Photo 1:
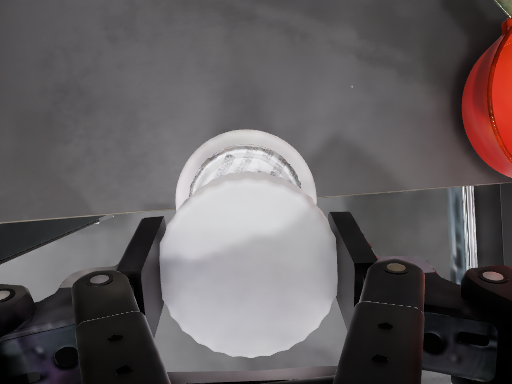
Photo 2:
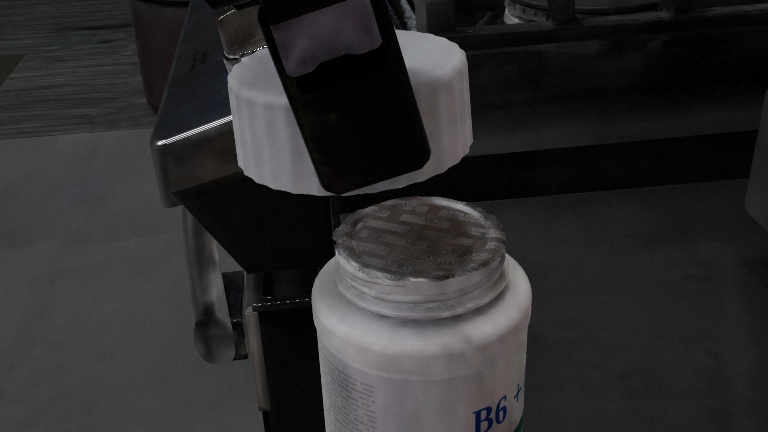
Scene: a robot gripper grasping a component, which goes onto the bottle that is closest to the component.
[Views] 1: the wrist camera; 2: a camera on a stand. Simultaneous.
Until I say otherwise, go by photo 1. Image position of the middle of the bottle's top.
(246, 204)

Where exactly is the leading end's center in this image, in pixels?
(249, 254)

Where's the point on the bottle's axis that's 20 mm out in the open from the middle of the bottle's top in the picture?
(246, 208)

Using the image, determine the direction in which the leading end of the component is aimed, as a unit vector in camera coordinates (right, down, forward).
[0.00, -0.10, 1.00]

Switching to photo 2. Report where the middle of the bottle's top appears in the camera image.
(419, 233)

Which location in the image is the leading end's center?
(355, 145)

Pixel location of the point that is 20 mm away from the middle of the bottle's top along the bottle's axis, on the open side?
(418, 155)

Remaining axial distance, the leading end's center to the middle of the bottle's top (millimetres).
23.4 mm

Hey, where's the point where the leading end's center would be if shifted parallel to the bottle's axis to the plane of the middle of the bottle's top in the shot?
(359, 238)

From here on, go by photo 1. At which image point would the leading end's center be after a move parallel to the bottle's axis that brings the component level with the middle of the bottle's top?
(249, 243)

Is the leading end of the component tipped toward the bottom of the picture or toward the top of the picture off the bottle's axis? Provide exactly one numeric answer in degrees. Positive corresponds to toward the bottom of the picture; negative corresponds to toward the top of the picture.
-3

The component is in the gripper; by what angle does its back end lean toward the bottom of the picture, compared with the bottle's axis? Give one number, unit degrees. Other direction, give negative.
3

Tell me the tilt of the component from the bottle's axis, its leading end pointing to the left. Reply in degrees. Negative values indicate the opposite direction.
-1

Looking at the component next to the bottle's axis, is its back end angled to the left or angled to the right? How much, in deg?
left, 1 degree

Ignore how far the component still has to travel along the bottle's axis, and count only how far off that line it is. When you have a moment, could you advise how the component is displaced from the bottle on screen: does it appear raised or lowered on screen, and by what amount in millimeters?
Lowered, 13.9 mm
